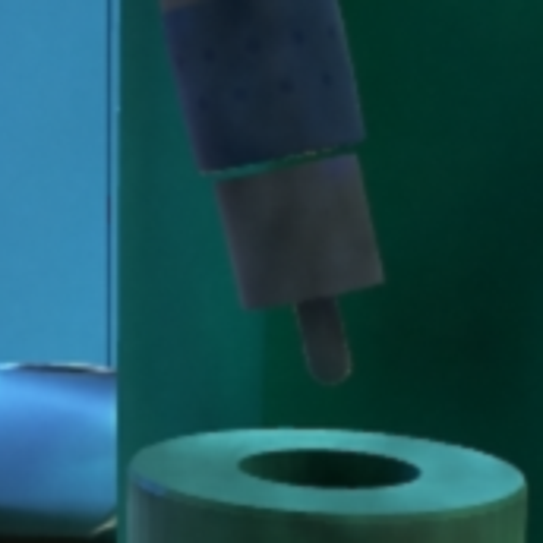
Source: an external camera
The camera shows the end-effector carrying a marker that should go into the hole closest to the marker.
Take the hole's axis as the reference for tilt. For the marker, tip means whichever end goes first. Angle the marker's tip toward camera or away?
away

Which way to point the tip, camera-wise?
Away from the camera.

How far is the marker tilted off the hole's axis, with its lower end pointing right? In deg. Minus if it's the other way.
15

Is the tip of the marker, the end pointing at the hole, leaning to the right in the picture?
Yes
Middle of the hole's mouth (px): [330, 468]
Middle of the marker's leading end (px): [334, 384]
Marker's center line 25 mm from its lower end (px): [254, 29]
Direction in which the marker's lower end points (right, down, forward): [0.19, 0.95, 0.25]
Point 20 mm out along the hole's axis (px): [338, 191]

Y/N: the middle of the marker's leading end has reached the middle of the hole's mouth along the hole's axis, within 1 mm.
No
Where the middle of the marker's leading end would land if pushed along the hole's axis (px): [331, 473]
